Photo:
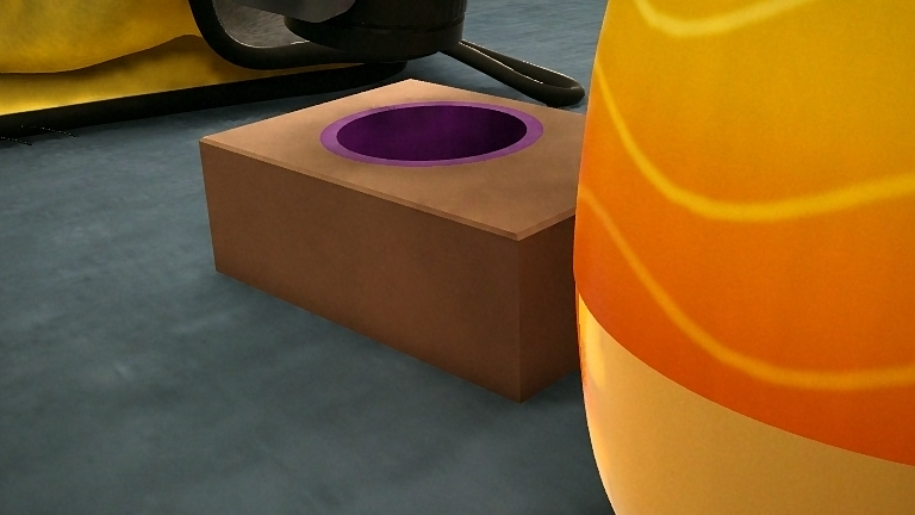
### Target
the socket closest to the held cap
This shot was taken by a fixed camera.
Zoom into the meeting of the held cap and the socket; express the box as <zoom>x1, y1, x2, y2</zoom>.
<zoom>200, 0, 670, 470</zoom>
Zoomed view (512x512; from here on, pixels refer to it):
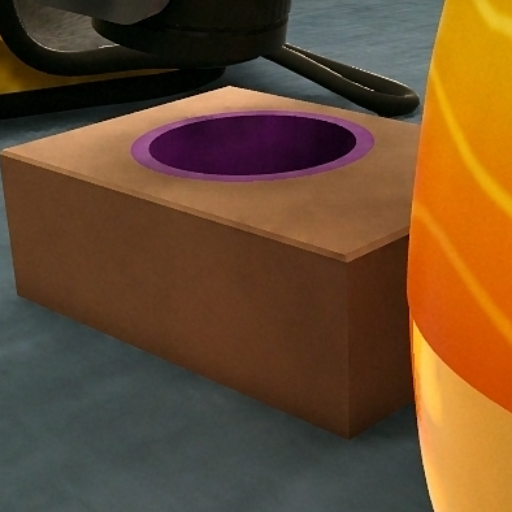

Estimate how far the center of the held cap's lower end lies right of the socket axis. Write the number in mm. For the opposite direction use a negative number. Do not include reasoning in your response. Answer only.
-9

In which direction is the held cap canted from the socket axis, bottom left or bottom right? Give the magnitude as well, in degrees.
left, 8°

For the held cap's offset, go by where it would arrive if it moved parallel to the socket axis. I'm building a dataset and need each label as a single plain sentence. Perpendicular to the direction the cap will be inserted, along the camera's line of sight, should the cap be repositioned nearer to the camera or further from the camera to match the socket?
It should be repositioned nearer to the camera.

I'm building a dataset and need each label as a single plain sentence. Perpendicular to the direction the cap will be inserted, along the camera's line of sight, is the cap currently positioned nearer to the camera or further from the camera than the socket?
It is positioned further from the camera.

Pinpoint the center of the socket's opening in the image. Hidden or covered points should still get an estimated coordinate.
(252, 142)

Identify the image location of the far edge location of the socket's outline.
(249, 115)

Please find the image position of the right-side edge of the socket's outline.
(355, 137)

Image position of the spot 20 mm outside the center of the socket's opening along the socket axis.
(246, 8)

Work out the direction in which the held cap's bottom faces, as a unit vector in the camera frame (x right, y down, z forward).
[-0.11, 0.87, 0.47]

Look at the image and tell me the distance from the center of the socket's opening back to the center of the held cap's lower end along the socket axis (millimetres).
16 mm

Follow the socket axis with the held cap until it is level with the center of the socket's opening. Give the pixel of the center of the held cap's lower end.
(195, 135)
